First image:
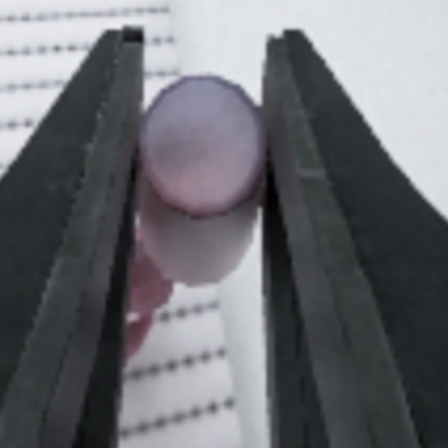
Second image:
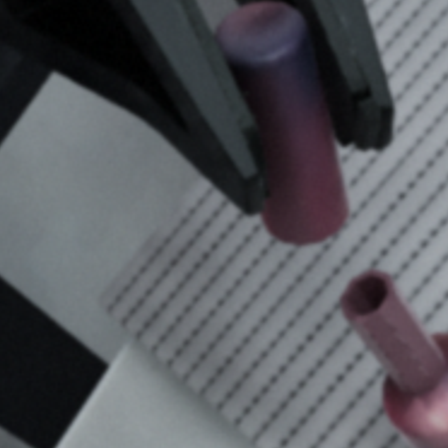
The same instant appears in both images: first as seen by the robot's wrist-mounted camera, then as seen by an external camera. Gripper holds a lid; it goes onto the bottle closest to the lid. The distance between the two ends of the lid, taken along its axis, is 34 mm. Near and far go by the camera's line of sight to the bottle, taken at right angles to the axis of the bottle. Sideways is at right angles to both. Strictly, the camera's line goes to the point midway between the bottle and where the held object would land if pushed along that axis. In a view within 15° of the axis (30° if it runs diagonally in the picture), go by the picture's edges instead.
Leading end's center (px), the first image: x=197, y=218
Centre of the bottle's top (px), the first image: x=142, y=270
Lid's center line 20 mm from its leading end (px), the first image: x=200, y=176
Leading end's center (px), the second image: x=307, y=214
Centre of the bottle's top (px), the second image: x=367, y=295
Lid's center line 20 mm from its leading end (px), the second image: x=280, y=112
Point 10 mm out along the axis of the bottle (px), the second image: x=345, y=265
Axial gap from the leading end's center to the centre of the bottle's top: 27.2 mm
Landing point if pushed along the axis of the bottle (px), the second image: x=371, y=304
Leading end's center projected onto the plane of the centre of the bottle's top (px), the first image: x=145, y=251

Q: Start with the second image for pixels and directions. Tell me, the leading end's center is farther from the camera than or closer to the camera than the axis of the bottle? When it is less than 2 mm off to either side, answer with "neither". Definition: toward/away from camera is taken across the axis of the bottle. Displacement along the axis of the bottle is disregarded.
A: Closer

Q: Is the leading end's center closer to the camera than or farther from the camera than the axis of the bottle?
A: Closer

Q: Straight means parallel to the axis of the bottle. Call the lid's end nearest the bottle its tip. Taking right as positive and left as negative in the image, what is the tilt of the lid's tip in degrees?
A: -17.2°

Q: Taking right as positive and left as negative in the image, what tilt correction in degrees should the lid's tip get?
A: 17.2°
